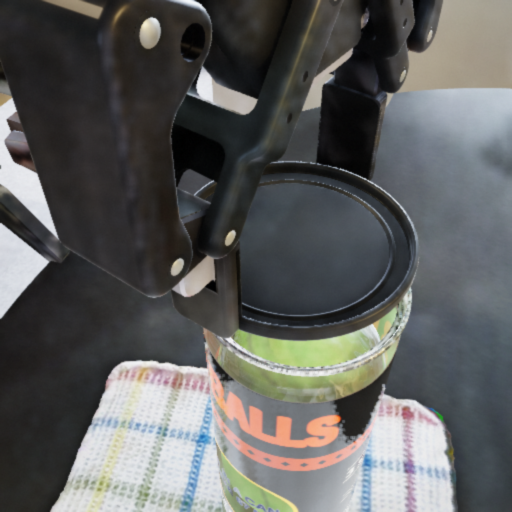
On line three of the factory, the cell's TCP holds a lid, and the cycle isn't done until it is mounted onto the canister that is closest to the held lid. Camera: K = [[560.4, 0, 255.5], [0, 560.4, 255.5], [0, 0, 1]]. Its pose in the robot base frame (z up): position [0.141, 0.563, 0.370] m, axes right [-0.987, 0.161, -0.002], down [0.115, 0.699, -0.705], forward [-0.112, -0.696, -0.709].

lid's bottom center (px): [293, 244]
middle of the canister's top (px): [303, 281]
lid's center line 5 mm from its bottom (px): [294, 233]
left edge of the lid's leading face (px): [175, 235]
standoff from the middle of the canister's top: 0.0141 m
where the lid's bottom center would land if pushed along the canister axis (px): [291, 273]
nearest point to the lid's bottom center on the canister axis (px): [305, 252]
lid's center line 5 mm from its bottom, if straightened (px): [294, 233]
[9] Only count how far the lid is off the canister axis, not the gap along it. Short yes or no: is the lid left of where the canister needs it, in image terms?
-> Yes
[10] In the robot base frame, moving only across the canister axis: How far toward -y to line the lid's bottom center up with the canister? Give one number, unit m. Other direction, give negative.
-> -0.0046
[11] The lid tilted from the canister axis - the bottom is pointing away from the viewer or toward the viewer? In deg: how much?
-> 0°
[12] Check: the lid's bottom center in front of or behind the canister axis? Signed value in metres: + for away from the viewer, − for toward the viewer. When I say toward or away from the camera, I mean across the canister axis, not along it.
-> 0.0036
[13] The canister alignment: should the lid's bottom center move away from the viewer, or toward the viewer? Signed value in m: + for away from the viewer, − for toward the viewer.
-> -0.0036
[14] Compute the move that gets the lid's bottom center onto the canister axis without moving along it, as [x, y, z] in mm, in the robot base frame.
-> [-3.2, 4.6, 0.0]
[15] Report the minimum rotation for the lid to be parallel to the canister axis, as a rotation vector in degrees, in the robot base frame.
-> [0, 0, 0]
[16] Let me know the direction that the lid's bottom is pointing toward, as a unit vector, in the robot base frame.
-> [0.00, 0.00, -1.00]
